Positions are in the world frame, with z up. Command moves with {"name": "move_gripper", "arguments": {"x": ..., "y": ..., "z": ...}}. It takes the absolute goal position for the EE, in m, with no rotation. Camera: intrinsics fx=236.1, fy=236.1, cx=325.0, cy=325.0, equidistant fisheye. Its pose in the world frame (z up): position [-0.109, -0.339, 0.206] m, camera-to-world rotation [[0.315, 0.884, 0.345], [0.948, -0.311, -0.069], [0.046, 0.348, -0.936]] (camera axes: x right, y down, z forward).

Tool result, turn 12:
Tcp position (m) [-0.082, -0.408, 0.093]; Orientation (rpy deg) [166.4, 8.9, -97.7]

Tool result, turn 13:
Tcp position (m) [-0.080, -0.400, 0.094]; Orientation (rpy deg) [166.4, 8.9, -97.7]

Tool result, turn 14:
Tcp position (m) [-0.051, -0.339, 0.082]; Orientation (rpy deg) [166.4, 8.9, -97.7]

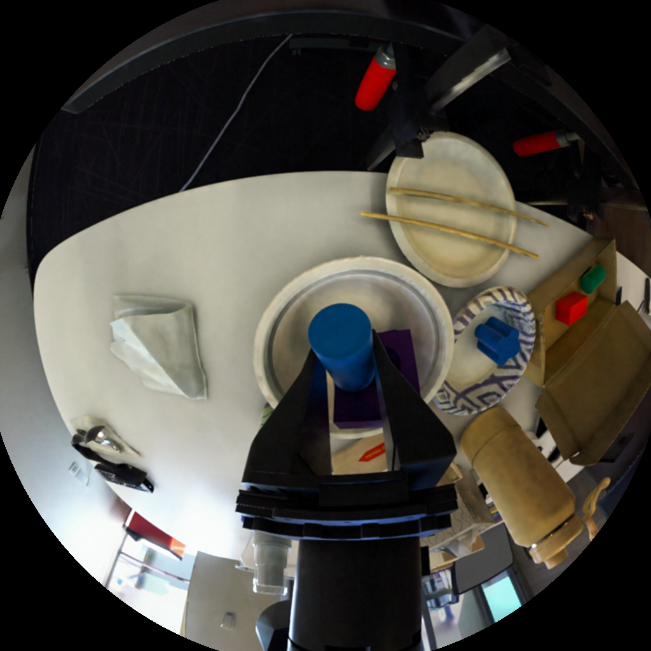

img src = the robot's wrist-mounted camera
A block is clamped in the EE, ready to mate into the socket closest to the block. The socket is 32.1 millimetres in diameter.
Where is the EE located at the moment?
[-0.051, -0.339, 0.082]
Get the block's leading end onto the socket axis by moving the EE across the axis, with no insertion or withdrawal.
{"name": "move_gripper", "arguments": {"x": -0.051, "y": -0.321, "z": 0.082}}
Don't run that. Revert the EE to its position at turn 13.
{"name": "move_gripper", "arguments": {"x": -0.080, "y": -0.400, "z": 0.094}}
